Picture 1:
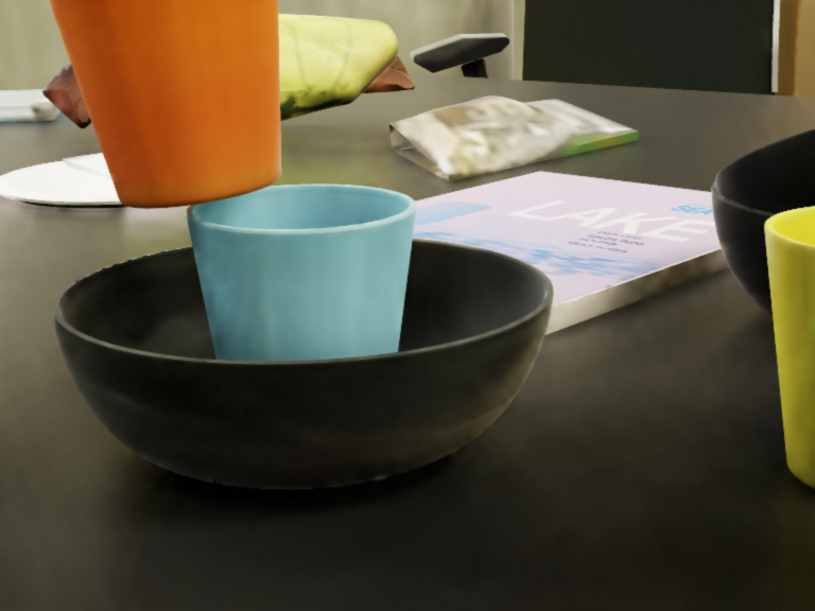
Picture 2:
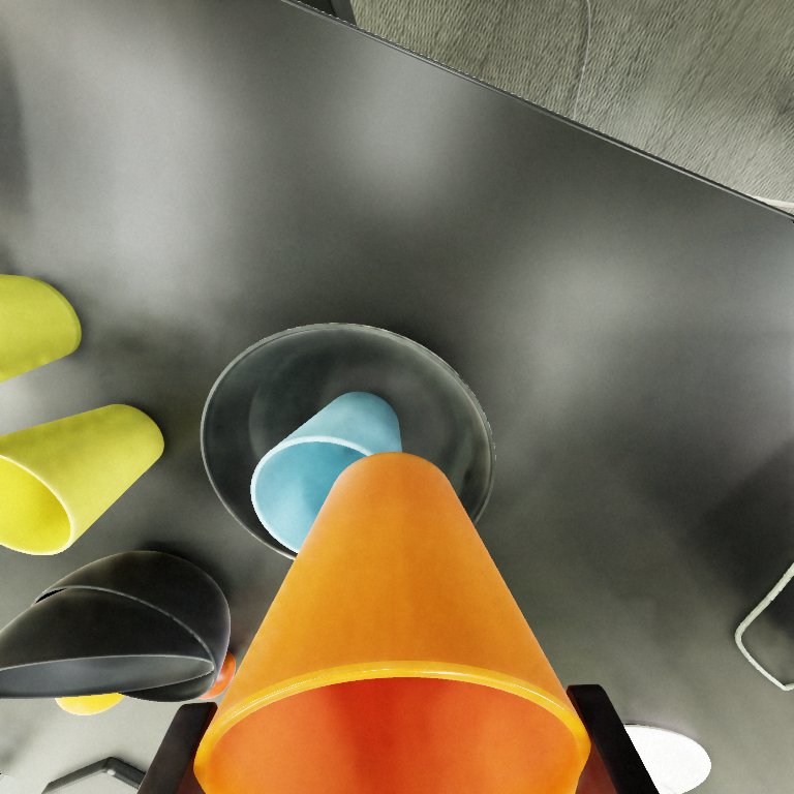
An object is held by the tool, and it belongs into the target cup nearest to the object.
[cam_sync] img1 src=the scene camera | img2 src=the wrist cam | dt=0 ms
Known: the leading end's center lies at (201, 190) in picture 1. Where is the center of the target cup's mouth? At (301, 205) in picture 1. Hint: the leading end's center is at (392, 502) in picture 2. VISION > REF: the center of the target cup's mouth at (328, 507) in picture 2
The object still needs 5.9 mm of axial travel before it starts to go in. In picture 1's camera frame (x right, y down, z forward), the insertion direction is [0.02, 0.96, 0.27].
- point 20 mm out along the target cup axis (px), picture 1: (299, 146)
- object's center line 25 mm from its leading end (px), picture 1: (188, 117)
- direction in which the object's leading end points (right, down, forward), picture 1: [0.14, 0.96, 0.26]
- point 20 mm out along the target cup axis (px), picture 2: (314, 540)
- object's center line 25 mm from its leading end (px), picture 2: (392, 548)
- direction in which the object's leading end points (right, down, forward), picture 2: [-0.02, -0.37, 0.93]
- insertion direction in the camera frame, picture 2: [0.09, -0.39, 0.92]
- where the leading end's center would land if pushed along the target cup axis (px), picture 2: (393, 493)
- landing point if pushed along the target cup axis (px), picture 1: (202, 208)
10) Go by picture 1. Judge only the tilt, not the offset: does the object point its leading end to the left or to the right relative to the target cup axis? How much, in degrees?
right, 7 deg
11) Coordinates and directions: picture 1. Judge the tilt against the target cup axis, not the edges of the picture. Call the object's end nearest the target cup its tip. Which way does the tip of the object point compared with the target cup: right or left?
Right
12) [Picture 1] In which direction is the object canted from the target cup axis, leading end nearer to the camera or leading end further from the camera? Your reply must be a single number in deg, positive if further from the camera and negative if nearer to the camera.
-1
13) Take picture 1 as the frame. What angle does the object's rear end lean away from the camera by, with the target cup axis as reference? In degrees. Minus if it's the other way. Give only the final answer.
1
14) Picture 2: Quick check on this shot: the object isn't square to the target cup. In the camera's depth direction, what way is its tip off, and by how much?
Away from the camera, 3°
